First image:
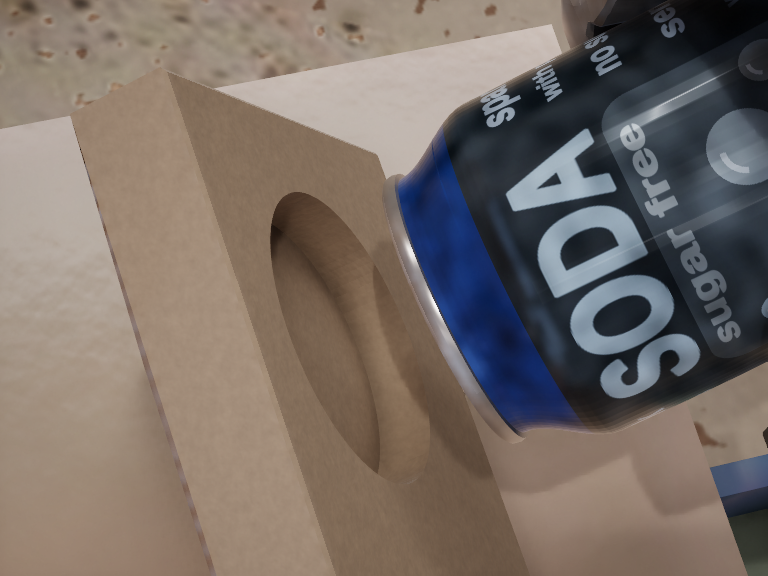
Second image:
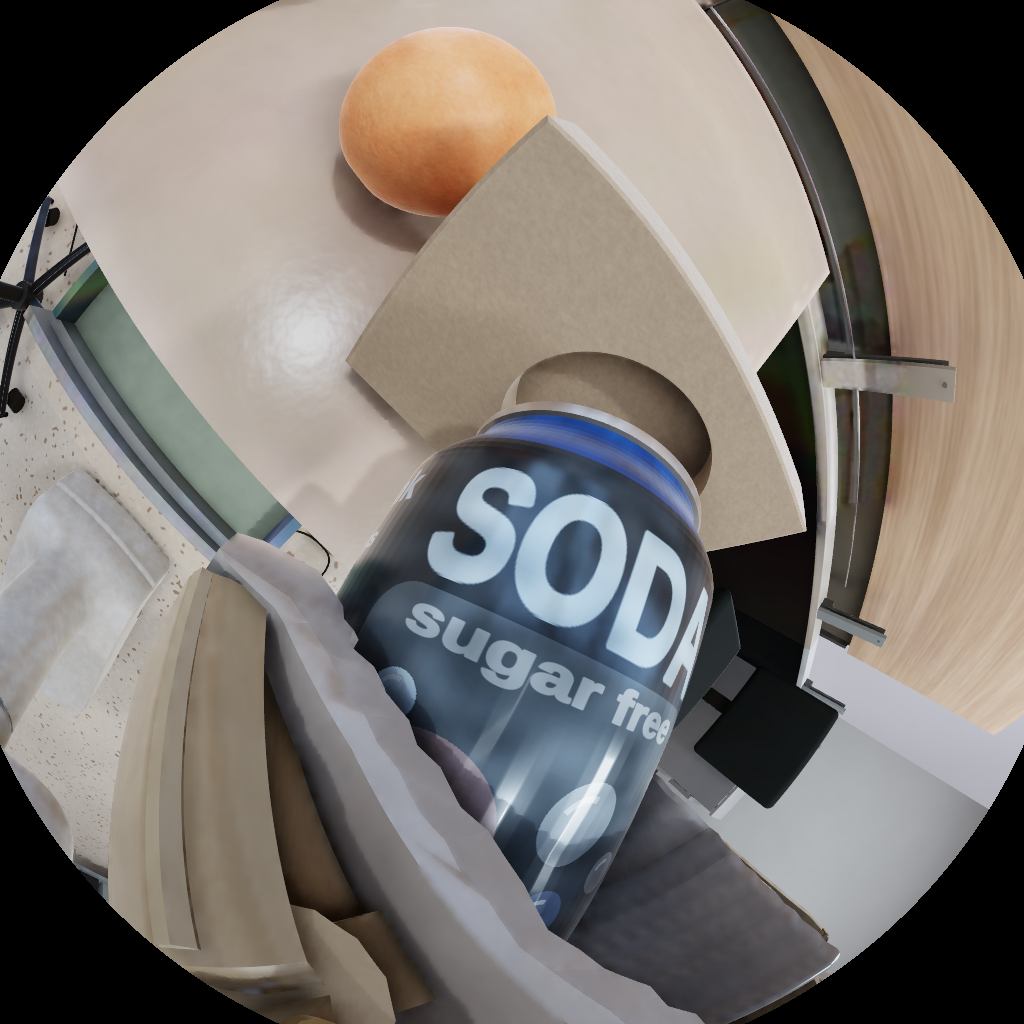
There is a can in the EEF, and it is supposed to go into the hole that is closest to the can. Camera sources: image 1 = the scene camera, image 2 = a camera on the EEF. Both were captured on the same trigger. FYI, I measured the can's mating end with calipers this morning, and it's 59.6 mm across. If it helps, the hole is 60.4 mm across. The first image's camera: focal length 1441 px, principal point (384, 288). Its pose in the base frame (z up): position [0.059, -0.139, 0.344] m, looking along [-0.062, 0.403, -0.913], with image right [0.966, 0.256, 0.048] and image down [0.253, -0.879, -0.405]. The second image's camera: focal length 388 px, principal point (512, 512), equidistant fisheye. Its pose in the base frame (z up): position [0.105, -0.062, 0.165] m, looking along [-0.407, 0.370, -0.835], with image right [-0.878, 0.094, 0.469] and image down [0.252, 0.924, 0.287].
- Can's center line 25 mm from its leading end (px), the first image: (571, 252)
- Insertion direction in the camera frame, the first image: [-0.87, 0.38, 0.32]
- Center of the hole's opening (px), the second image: (600, 452)
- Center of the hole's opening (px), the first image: (355, 335)
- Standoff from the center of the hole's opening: 20.8 mm
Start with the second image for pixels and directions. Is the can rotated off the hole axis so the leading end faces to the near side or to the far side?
Near side
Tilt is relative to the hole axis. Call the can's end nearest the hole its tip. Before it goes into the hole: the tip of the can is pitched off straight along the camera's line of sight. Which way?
Toward the lens
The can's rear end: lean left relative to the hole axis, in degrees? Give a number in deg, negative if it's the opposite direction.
+0.8
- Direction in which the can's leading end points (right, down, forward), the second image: [0.42, -0.79, 0.45]
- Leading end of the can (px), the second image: (582, 493)
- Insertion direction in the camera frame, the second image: [0.40, -0.72, 0.56]
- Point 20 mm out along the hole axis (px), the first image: (446, 296)
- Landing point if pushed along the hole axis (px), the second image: (604, 438)
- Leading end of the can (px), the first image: (449, 311)
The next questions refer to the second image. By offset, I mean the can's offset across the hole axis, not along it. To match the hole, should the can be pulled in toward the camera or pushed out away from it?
Pushed out
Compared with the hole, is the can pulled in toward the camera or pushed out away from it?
Pulled in
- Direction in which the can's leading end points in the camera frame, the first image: [-0.88, 0.43, 0.20]
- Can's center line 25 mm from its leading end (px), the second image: (539, 590)
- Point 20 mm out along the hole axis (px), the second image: (579, 505)
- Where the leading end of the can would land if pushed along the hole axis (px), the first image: (353, 351)
